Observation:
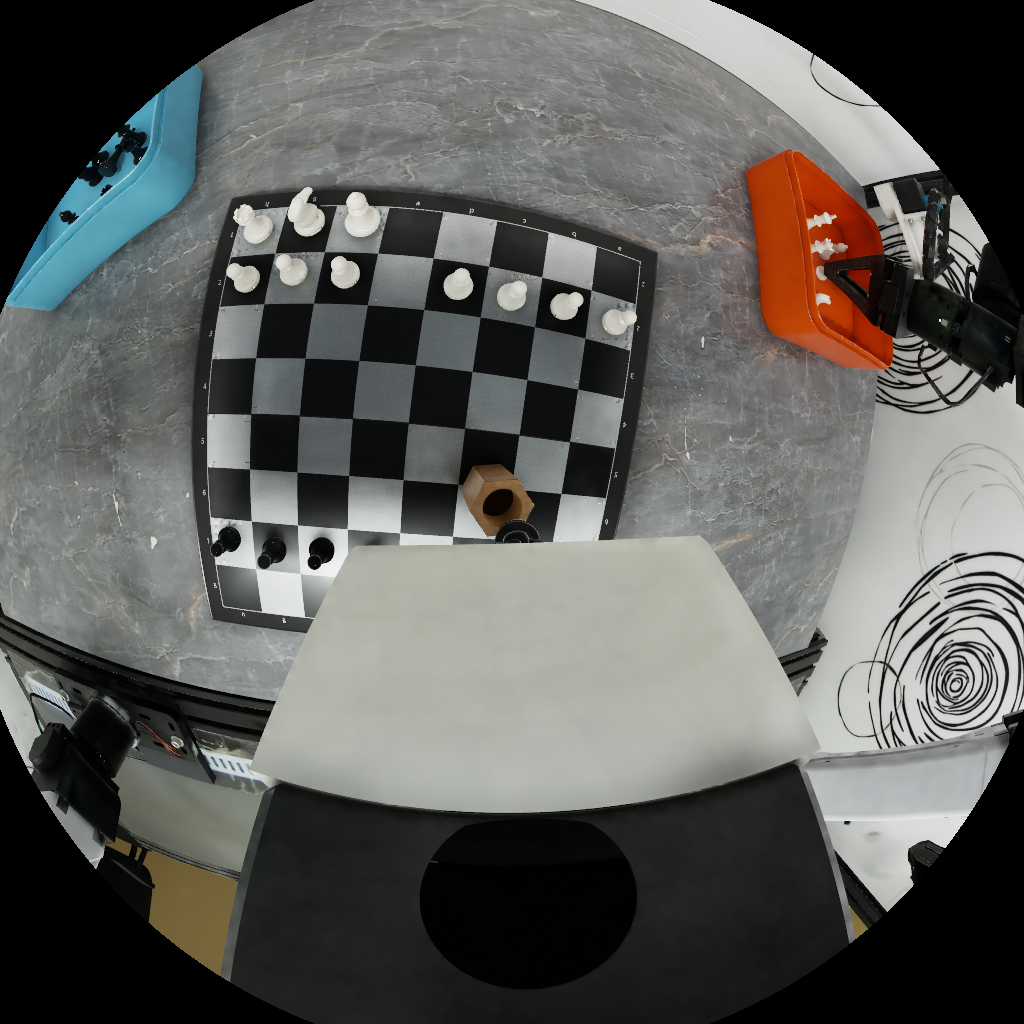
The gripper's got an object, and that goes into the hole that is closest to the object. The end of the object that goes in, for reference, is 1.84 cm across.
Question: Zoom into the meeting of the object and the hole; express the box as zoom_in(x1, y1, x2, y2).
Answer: zoom_in(460, 480, 580, 600)
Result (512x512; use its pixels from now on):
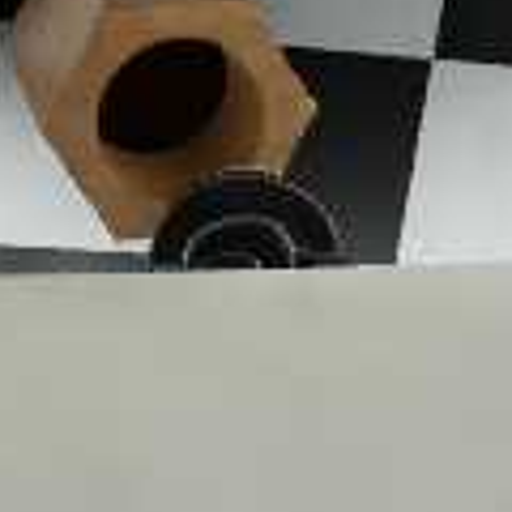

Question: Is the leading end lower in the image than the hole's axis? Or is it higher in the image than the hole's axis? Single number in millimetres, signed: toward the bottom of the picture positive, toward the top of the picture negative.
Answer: 5.5

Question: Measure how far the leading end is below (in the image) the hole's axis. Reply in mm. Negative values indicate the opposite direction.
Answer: 5.5

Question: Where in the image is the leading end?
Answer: (243, 247)

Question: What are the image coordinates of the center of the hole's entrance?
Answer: (181, 121)

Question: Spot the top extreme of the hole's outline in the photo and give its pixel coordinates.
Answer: (181, 37)

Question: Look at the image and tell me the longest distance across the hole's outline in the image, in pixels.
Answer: 172 px

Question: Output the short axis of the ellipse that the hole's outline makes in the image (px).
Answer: 161 px

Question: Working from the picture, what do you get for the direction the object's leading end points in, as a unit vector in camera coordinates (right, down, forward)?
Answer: [-0.01, -0.37, 0.93]

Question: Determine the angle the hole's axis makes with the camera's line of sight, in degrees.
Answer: 20 deg

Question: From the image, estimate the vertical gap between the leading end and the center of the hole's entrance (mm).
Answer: 25.6 mm

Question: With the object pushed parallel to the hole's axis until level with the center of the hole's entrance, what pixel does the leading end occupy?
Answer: (189, 168)

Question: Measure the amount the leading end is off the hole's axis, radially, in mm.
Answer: 5.6 mm
